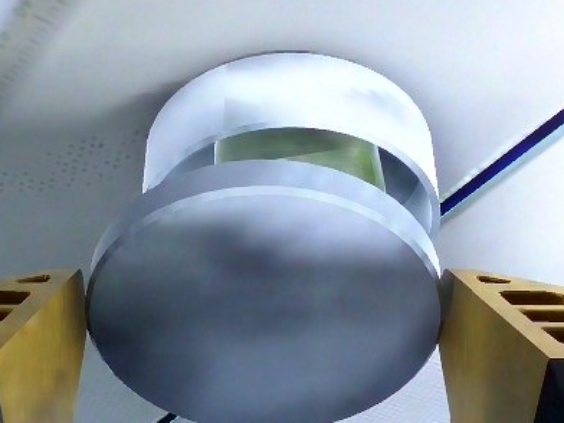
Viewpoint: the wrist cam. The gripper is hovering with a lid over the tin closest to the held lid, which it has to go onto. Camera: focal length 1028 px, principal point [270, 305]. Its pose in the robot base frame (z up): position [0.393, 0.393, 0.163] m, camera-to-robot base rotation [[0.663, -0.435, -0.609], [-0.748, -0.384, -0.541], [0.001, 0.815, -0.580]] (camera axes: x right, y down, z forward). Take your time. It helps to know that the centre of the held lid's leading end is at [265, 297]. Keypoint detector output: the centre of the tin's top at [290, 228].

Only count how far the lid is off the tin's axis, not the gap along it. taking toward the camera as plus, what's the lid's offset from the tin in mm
+9 mm
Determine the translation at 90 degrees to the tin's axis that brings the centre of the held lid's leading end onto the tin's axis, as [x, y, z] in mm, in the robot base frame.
[-3.2, -10.0, 0.0]
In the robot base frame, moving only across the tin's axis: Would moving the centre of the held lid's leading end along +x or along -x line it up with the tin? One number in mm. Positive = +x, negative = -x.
-3
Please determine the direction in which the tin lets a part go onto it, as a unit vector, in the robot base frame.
[0.00, 0.00, -1.00]
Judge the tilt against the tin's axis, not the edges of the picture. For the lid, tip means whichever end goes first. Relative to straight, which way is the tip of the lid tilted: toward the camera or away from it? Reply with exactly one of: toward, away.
away
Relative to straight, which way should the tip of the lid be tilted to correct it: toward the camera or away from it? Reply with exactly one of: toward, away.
toward
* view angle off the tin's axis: 50.3°
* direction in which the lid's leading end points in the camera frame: [0.00, -0.73, 0.69]
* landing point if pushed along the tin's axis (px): [265, 201]
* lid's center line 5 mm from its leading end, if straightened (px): [265, 318]
